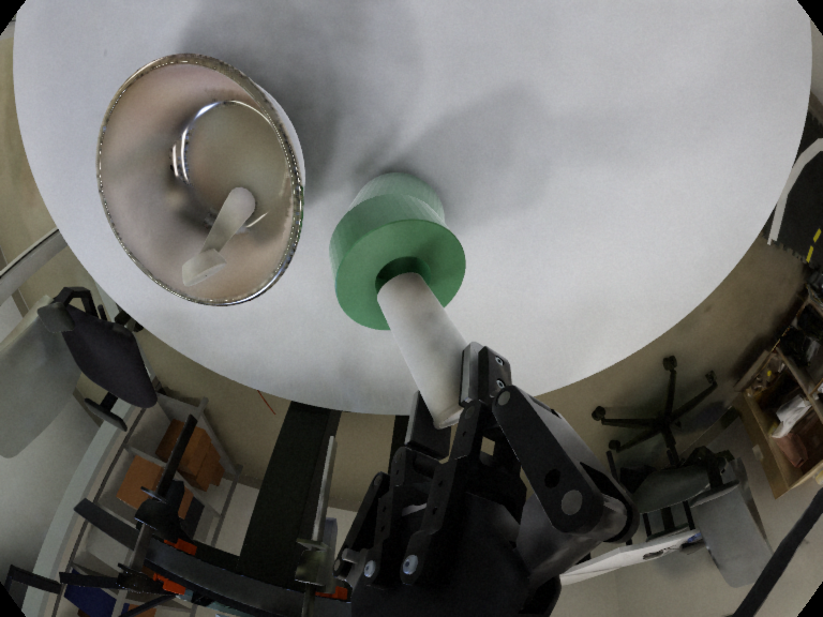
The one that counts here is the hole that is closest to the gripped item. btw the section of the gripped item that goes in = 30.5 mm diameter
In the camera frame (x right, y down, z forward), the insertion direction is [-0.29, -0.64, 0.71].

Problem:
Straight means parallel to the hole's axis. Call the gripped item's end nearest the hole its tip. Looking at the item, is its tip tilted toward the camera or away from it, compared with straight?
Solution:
toward

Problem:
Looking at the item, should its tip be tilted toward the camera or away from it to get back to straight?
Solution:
away

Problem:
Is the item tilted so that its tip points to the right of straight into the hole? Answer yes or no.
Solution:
no

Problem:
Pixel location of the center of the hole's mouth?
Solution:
(403, 281)

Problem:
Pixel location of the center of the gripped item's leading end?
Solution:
(399, 289)

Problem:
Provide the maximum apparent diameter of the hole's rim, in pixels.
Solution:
58

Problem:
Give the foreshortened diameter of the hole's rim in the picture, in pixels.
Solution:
44

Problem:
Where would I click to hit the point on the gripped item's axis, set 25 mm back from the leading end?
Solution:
(419, 324)

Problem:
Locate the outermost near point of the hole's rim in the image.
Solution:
(393, 259)

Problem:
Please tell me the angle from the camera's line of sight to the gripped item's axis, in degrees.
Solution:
58.2

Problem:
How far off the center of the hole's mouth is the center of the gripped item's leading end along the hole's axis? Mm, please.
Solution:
6 mm

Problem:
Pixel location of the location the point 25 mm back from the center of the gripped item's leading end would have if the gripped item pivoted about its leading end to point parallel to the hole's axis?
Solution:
(413, 318)

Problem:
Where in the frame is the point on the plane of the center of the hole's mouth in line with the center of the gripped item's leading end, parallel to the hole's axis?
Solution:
(397, 283)

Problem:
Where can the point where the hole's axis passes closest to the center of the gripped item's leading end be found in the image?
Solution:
(406, 287)

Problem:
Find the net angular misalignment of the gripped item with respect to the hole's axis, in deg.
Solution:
17.8
